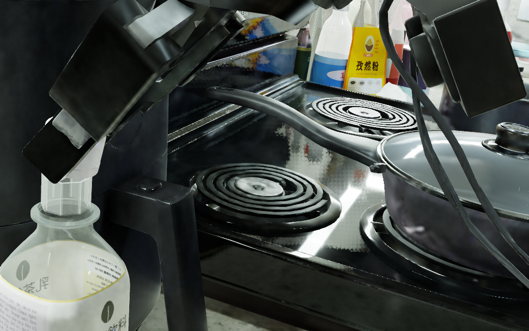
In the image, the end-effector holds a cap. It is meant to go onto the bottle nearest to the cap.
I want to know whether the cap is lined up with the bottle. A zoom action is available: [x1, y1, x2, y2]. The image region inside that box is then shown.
[20, 110, 120, 210]
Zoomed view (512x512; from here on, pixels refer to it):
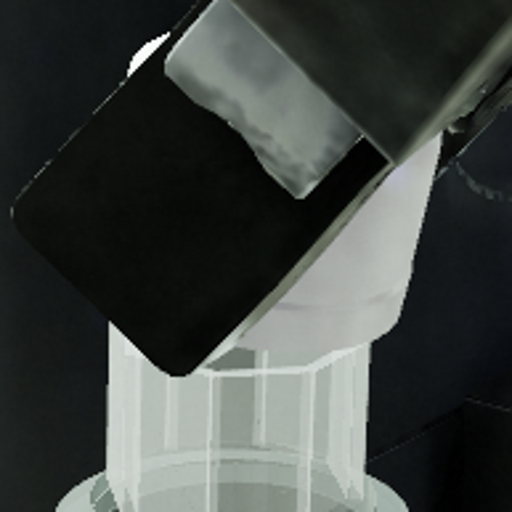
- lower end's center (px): [244, 277]
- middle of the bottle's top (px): [239, 329]
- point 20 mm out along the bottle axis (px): [245, 129]
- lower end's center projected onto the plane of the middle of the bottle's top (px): [243, 330]
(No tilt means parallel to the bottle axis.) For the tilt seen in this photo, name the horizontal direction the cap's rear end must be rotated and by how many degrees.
Left, 11°
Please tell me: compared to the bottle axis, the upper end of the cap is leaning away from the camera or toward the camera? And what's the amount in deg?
5° toward
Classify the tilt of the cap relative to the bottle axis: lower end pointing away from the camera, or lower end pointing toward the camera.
away
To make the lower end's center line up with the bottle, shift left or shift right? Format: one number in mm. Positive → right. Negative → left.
0
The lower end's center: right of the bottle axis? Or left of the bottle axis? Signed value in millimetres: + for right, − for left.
0
